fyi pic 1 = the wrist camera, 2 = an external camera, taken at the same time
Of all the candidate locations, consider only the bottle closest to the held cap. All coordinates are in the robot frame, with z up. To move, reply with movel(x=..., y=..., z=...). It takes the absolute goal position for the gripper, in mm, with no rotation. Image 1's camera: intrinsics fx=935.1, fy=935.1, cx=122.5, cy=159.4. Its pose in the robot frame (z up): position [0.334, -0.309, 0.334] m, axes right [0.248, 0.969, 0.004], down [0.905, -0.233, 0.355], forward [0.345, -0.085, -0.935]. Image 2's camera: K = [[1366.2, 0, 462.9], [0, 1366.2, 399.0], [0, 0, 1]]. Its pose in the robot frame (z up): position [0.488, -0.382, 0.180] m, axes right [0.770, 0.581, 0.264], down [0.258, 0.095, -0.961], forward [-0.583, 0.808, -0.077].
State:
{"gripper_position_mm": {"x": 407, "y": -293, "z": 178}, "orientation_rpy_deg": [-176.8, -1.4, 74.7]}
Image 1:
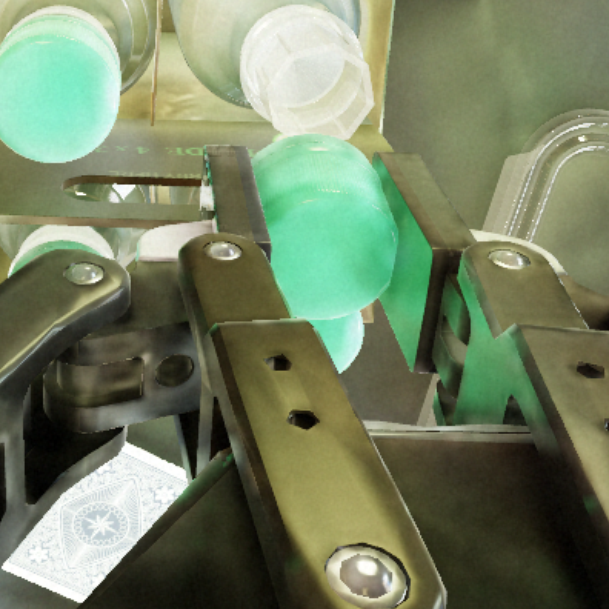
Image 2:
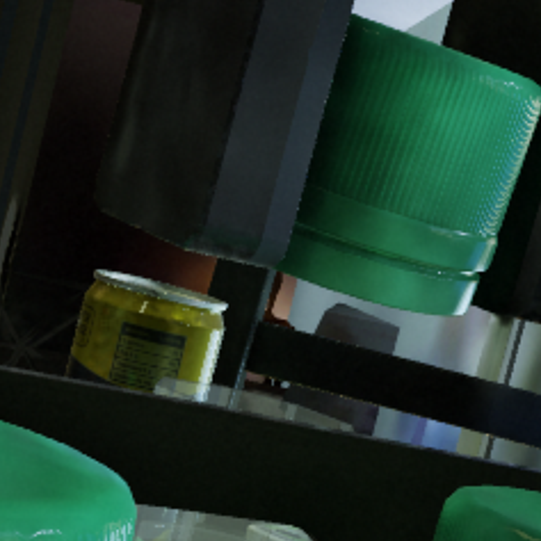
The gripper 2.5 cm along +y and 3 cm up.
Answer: movel(x=407, y=-268, z=208)
